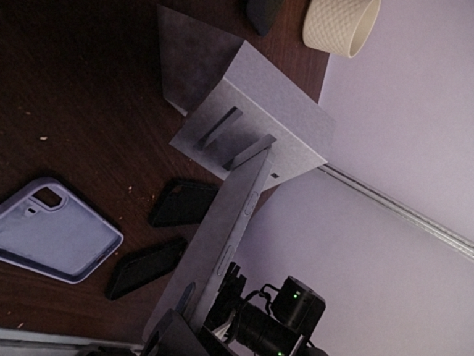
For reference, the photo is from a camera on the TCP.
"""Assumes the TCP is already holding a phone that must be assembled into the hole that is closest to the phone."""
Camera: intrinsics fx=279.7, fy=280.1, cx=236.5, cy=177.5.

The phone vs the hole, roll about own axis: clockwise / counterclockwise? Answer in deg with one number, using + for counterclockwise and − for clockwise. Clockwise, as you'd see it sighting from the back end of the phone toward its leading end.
2
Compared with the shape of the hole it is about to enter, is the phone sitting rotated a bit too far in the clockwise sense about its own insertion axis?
No
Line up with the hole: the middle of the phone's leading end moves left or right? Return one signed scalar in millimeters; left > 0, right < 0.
6.3
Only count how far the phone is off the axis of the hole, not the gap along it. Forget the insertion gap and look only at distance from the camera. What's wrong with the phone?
Too far from the camera.
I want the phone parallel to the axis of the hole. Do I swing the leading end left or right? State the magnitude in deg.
left, 4°
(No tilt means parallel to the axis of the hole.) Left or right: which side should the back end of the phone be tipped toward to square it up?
Right
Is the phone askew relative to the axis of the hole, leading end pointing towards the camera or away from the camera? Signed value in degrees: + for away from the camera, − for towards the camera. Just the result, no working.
0
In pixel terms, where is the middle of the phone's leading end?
[250, 162]
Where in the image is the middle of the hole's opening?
[246, 154]
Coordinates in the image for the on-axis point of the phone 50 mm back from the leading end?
[226, 211]
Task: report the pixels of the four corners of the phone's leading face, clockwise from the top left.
[231, 171], [267, 146], [275, 152], [237, 176]
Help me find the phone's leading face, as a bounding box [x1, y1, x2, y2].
[231, 146, 275, 176]
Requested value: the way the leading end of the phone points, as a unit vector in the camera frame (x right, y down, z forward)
[0.39, -0.76, 0.52]
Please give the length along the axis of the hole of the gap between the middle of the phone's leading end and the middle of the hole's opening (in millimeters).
3.0 mm
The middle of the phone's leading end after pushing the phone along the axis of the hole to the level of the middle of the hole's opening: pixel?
[252, 160]
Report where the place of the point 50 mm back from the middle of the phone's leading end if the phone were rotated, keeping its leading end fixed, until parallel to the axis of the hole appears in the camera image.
[230, 213]
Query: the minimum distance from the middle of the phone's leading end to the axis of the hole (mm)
7.4 mm
